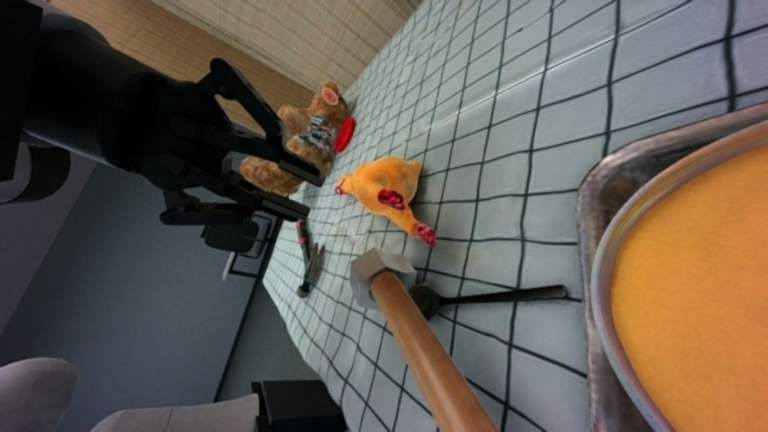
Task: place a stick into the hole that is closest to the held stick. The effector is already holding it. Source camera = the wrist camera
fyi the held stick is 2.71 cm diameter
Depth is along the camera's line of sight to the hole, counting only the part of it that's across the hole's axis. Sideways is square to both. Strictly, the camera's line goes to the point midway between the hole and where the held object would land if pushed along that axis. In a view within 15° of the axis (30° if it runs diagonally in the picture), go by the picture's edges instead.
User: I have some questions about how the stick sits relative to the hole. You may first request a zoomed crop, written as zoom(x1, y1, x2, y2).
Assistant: zoom(310, 230, 470, 390)
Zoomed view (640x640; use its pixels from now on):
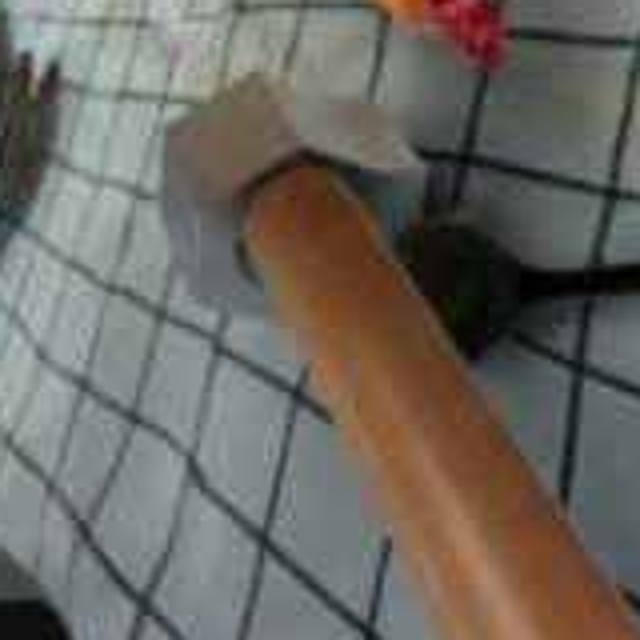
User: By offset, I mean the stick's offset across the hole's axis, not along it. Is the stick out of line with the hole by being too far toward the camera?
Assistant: Yes
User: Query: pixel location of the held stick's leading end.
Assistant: (296, 213)
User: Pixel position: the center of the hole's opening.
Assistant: (294, 240)
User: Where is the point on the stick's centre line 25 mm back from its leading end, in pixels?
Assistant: (339, 289)
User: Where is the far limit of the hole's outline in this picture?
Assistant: (315, 277)
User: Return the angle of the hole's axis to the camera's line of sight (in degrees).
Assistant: 46
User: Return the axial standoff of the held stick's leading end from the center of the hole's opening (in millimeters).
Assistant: 4.3
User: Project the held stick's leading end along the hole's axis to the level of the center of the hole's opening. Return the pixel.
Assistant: (289, 202)
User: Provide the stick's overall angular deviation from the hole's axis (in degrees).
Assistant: 1
